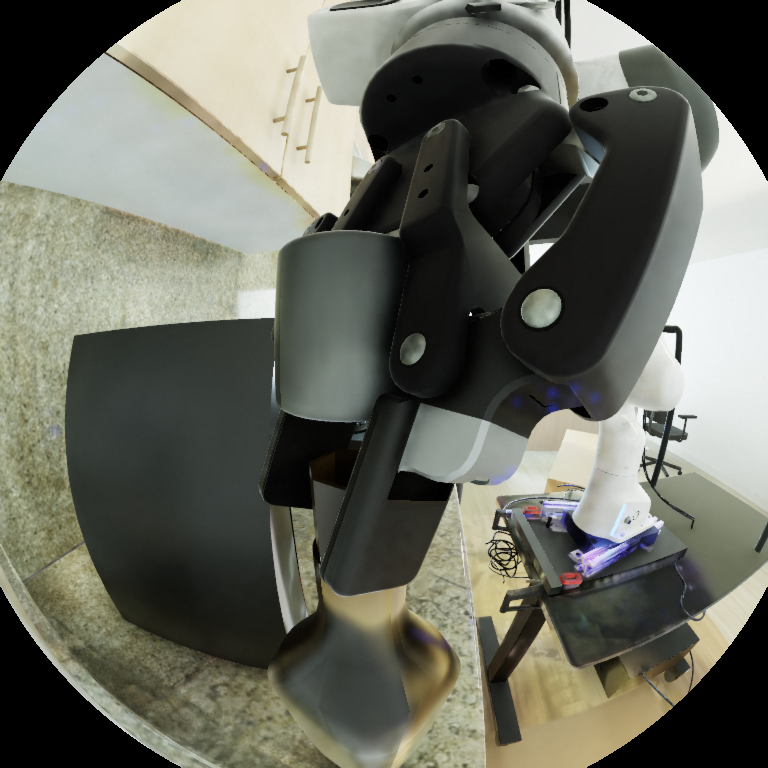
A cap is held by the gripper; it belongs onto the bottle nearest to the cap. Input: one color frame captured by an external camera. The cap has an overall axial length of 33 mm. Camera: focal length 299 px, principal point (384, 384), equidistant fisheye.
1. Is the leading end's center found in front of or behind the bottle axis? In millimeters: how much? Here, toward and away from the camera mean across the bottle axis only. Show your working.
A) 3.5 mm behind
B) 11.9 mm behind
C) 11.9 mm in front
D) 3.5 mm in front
Leading end at (347, 404), bottle at (359, 466)
Gap along the axis ≈ 16.4 mm
Pushed straight on, it lands at (348, 472)
Its miss has a component of 6.4 px toward the viewer
Scale that way ≈ 1.81 px/mm
Offset = 6.4 / 1.81 = 3.5 mm
Answer: D

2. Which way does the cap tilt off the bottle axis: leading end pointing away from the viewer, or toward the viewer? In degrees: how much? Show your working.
If it were straight, the cap would be seen about 77° from end-on
It's seen about 77° from end-on
Its back end leans 77 - 77 = 0°
Answer: 0°

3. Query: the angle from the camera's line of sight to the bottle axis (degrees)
65

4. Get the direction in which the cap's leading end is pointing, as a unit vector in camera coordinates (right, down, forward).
[-0.02, 0.99, 0.15]
